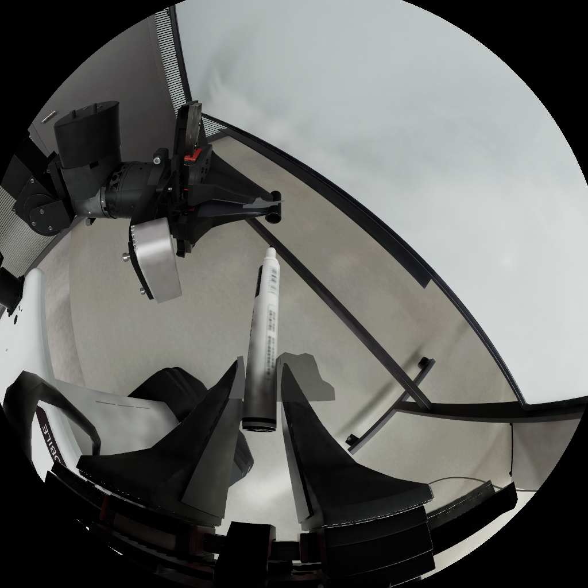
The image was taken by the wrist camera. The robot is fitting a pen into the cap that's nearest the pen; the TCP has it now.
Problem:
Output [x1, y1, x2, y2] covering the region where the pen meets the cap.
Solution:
[240, 190, 340, 290]
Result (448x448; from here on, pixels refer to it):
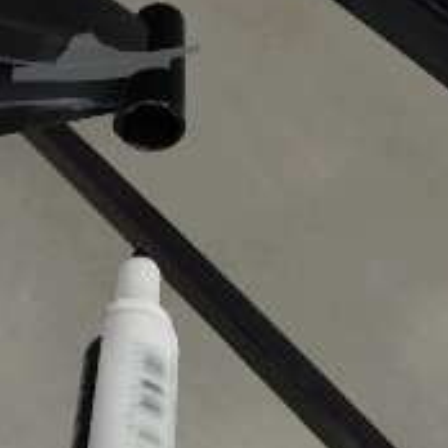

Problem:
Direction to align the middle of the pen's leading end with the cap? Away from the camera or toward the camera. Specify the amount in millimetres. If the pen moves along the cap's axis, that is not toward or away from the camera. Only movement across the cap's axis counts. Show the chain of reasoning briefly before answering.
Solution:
Leading end at [142, 248], cap at [150, 127]
Gap along the axis ≈ 31.1 mm
Pushed straight in, it lands at [150, 133]
Its miss has a component of 5.8 px away from the camera
Scale that way ≈ 3.56 px/mm
Offset = 5.8 / 3.56 = 1.6 mm
Answer: toward, 1.6 mm

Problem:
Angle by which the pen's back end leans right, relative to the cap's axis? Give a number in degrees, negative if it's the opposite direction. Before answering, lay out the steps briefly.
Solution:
Leading end at [142, 248]
30 mm back along its center line: [131, 356]
If it were straight, that would be at [133, 386]
The difference has a component of 3.9 px left
At about 6.13 px/mm, that's 3.9 / 6.13 = 0.6 mm
Its back end leans asin(0.6 / 30) = 1° that way, so its leading end points right
Answer: -1

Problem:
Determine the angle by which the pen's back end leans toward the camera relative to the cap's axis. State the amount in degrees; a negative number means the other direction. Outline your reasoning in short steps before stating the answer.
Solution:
Leading end at [142, 248]
30 mm back along its center line: [131, 356]
If it were straight, that would be at [133, 386]
The difference has a component of 24.8 px toward the camera
At about 3.33 px/mm, that's 24.8 / 3.33 = 7.4 mm
Its back end leans asin(7.4 / 30) = 14° that way, so its leading end points away from the camera
Answer: 14
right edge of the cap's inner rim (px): [179, 129]
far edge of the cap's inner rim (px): [148, 148]
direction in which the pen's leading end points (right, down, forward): [-0.02, -0.74, 0.67]
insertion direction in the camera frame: [-0.01, -0.89, 0.46]
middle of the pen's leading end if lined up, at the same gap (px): [141, 242]
